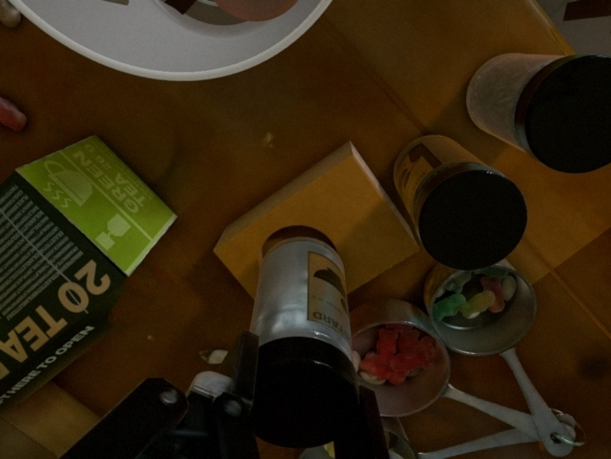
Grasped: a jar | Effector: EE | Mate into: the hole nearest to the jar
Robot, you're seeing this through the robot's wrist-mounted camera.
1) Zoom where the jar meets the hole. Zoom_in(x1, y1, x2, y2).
zoom_in(140, 170, 420, 450)
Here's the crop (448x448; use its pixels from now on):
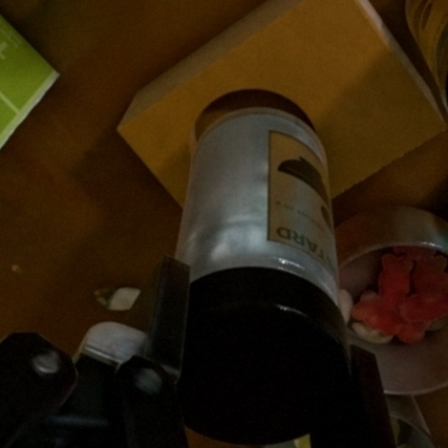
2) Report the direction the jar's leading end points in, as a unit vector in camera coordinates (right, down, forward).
[0.01, -0.46, 0.89]
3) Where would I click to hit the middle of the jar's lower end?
[259, 163]
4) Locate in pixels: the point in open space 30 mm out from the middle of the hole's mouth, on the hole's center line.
[248, 189]
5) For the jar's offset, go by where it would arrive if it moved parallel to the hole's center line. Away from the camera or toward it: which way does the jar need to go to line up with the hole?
away
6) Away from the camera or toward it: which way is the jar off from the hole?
toward
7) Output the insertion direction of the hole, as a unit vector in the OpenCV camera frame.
[0.04, -0.35, 0.93]
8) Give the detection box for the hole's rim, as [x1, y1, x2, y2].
[189, 88, 318, 206]
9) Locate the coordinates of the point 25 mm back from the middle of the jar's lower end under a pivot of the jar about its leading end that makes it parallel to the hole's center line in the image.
[255, 200]
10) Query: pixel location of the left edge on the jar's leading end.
[193, 156]
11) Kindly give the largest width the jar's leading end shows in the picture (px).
132
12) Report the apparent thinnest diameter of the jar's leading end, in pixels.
111
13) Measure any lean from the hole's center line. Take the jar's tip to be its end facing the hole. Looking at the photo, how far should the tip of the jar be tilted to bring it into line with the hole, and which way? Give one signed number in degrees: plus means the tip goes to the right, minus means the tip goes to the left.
2°
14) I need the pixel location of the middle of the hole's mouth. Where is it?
[253, 149]
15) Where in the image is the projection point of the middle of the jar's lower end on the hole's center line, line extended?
[251, 169]
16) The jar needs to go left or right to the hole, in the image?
Left
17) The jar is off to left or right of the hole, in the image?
Right
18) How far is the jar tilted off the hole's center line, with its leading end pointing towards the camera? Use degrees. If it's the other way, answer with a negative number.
+7
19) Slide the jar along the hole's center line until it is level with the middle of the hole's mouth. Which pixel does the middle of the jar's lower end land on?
[261, 143]
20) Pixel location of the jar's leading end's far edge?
[252, 216]
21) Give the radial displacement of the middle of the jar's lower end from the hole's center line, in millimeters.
3
